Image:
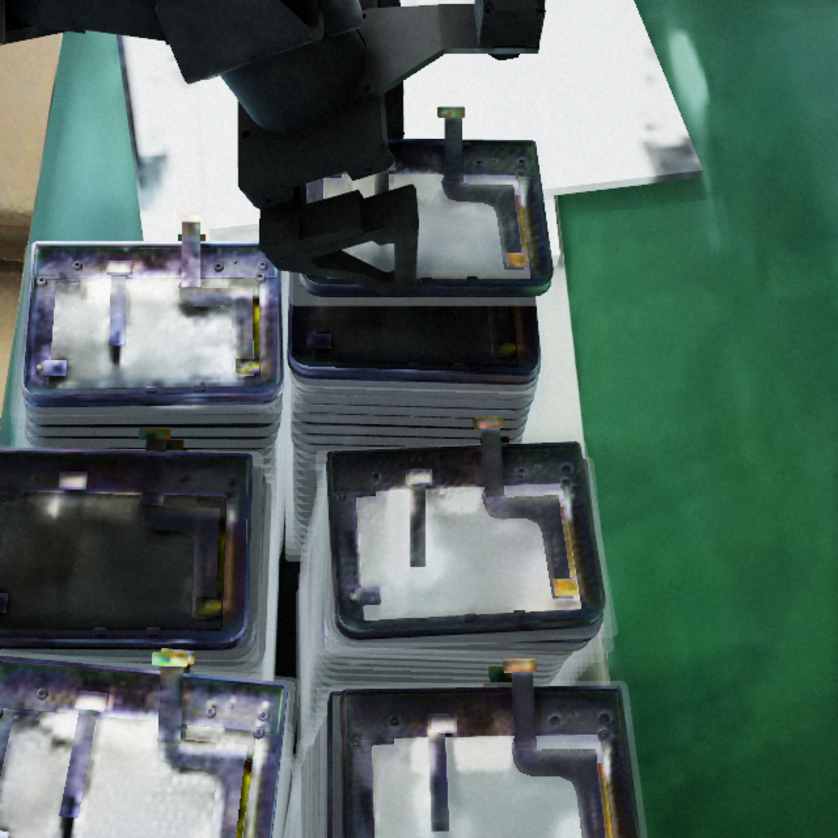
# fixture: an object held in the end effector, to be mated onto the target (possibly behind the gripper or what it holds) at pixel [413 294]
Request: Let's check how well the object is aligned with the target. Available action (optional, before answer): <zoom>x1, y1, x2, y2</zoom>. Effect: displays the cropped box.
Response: <zoom>170, 100, 670, 600</zoom>
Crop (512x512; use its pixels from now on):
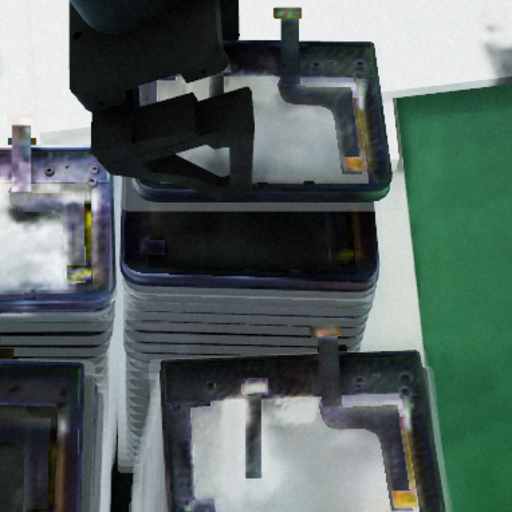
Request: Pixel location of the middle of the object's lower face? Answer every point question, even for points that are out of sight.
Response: (257, 124)
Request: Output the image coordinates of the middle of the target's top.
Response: (249, 199)
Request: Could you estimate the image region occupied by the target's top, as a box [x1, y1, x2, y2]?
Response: [119, 118, 382, 284]
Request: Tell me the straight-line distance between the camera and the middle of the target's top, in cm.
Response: 65.4 cm
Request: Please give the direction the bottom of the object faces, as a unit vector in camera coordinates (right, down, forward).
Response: [-0.09, 0.49, 0.87]
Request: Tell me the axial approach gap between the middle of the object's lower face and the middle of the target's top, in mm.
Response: 15.1
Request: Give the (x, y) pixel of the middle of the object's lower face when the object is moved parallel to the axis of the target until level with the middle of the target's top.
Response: (254, 144)
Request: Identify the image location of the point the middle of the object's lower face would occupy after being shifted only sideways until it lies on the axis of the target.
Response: (252, 180)
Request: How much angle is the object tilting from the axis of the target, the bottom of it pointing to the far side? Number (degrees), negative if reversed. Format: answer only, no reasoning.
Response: +1
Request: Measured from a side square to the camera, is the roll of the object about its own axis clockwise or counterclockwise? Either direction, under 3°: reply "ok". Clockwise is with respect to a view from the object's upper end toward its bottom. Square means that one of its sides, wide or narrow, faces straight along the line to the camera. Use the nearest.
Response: counterclockwise
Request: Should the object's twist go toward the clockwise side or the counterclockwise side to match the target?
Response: clockwise
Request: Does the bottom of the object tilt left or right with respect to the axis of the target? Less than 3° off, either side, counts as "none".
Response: none
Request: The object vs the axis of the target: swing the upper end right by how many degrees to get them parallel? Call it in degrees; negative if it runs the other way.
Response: +1
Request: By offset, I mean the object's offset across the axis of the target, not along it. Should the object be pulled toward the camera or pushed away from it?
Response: pulled
